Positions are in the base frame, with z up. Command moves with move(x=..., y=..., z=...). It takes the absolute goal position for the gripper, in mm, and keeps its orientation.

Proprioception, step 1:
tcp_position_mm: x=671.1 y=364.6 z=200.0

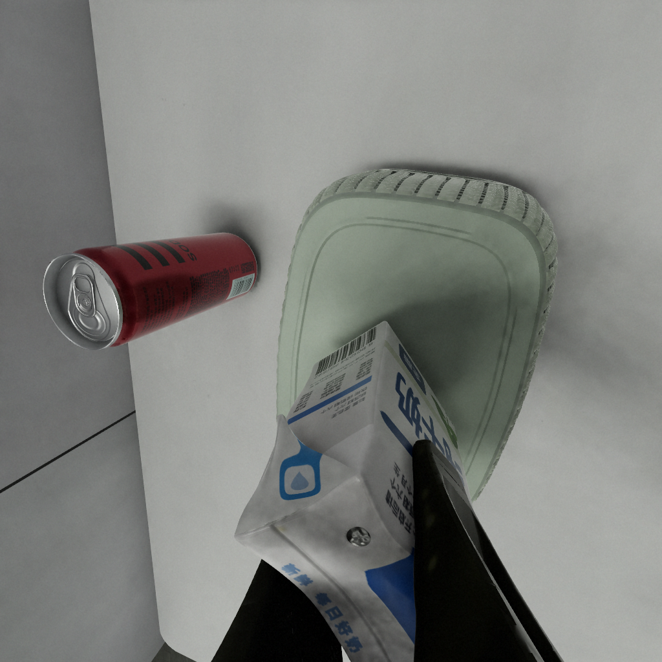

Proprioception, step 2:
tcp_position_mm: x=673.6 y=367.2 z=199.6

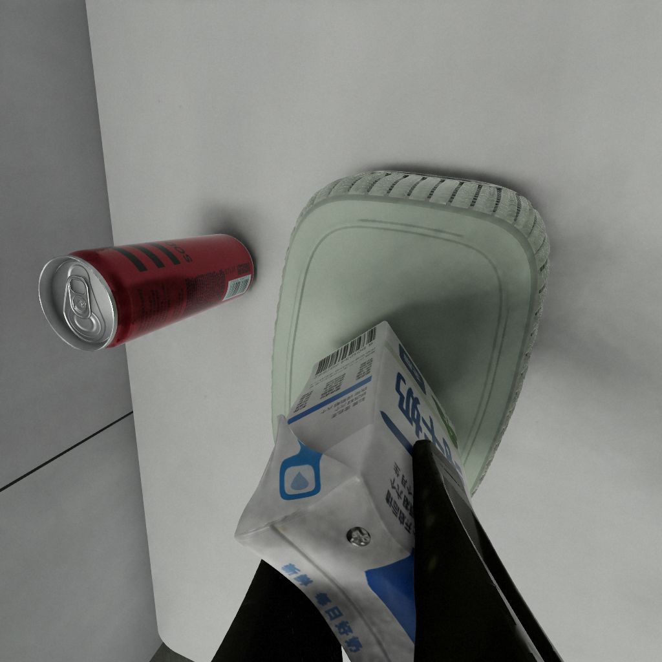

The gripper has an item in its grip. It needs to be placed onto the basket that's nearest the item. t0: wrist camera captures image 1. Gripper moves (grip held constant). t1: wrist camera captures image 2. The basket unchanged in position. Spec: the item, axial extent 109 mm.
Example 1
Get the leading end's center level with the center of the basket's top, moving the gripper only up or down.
move(x=673.6, y=367.2, z=184.0)
